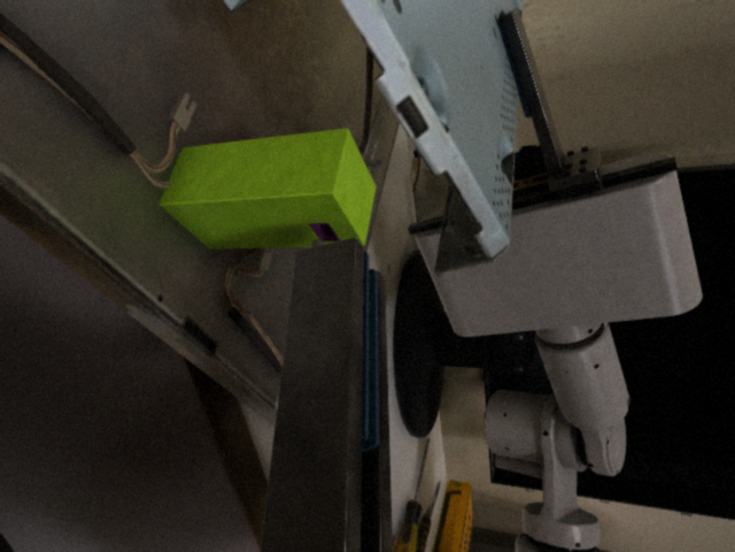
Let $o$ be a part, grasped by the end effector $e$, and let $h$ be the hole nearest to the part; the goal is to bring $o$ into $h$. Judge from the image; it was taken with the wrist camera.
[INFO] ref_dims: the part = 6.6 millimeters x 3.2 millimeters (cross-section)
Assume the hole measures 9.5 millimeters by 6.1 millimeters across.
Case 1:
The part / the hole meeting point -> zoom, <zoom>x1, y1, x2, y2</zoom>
<zoom>260, 150, 380, 270</zoom>
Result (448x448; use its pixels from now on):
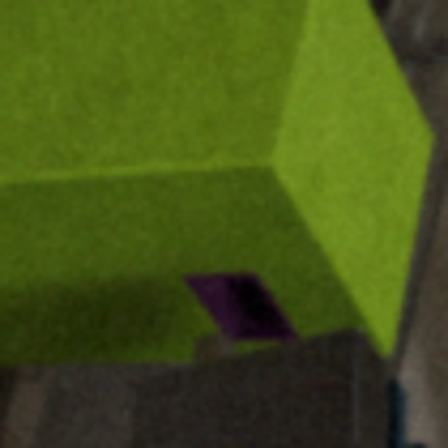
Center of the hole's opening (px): (242, 308)
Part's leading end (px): (230, 353)
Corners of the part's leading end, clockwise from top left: (193, 339), (222, 329), (266, 367), (237, 377)
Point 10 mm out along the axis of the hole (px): (220, 404)
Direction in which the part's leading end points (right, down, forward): [0.08, -0.84, 0.54]
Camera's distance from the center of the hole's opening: 16.2 cm
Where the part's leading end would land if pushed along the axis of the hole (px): (245, 289)

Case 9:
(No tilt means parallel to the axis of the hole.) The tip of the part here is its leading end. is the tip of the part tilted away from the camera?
yes

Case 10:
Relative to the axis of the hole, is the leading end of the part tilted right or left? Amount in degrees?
Left, 3°

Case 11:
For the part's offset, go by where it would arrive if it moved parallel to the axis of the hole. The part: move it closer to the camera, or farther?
Farther

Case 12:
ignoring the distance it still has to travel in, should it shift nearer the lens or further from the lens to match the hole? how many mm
further from the lens, 3.5 mm

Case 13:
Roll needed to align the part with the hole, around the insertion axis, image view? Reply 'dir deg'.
cw 16
